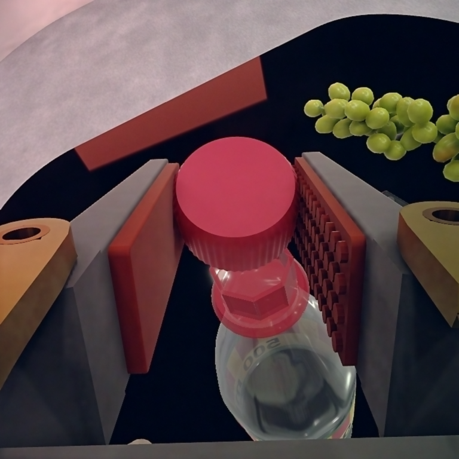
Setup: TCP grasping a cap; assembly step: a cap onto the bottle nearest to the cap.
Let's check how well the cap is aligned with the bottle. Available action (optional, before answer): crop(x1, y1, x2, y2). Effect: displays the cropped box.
crop(130, 150, 370, 390)
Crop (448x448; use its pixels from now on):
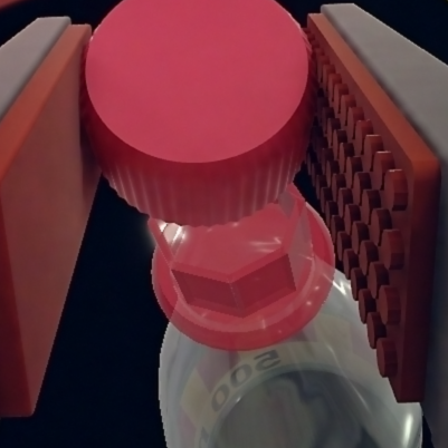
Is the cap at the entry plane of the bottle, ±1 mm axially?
No
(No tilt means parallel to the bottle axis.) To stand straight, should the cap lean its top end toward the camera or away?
away
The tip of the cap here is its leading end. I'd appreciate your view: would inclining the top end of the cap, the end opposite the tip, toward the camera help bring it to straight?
No
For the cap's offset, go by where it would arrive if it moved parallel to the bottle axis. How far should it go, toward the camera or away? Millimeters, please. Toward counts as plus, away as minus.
+2.3 mm
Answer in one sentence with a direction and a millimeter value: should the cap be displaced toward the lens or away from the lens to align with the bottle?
It should be displaced 2.3 mm toward the lens.
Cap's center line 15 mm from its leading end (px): (196, 67)
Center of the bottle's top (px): (224, 211)
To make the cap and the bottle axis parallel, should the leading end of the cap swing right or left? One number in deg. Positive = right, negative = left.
+7
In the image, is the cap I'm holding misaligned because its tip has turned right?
No
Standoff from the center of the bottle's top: 19.0 mm
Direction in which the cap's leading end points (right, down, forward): [0.05, 0.45, 0.89]
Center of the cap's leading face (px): (200, 125)
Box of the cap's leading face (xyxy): [92, 36, 309, 227]
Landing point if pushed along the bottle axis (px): (224, 199)
